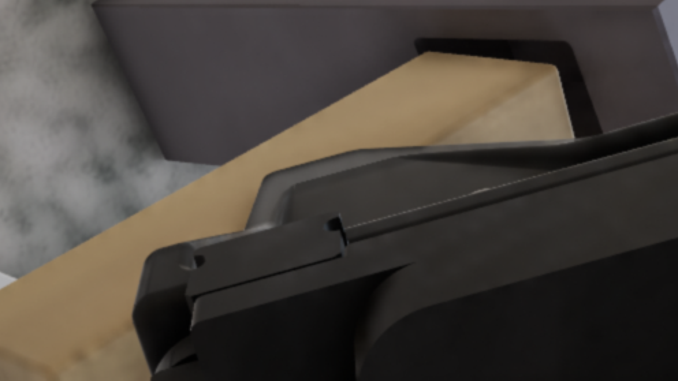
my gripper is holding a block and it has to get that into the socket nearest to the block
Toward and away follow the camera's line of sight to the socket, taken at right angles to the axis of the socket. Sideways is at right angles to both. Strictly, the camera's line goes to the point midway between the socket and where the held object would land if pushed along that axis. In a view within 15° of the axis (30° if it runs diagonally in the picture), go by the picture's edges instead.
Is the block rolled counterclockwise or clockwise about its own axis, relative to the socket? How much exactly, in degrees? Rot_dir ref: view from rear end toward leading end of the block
Clockwise, 1°

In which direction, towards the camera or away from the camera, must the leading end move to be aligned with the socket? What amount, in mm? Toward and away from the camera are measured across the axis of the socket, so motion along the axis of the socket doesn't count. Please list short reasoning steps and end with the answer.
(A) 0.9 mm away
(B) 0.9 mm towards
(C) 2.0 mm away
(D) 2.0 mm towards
Leading end at [503, 105], socket at [508, 95]
Gap along the axis ≈ 3.4 mm
Pushed straight in, it lands at [518, 91]
Its miss has a component of 9.4 px towards the camera
Scale that way ≈ 4.74 px/mm
Offset = 9.4 / 4.74 = 2.0 mm
Answer: C

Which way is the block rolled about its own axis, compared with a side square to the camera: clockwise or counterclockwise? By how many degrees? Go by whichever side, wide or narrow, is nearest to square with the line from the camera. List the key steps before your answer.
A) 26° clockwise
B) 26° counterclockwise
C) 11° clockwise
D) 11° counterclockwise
Across its leading end, its midline runs from [490, 55] to [516, 154]
Square to the camera, that would run from [475, 58] to [531, 151]
So it's rolled about 26° clockwise
Answer: A

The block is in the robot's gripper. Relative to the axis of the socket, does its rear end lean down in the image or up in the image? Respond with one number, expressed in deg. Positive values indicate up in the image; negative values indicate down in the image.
+9

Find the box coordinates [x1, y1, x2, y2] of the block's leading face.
[427, 48, 584, 165]

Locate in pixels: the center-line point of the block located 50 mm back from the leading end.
[201, 289]

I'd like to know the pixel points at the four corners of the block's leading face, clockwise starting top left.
[427, 48], [559, 62], [584, 165], [452, 143]

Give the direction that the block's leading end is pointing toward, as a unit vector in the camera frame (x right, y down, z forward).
[0.68, -0.37, 0.63]
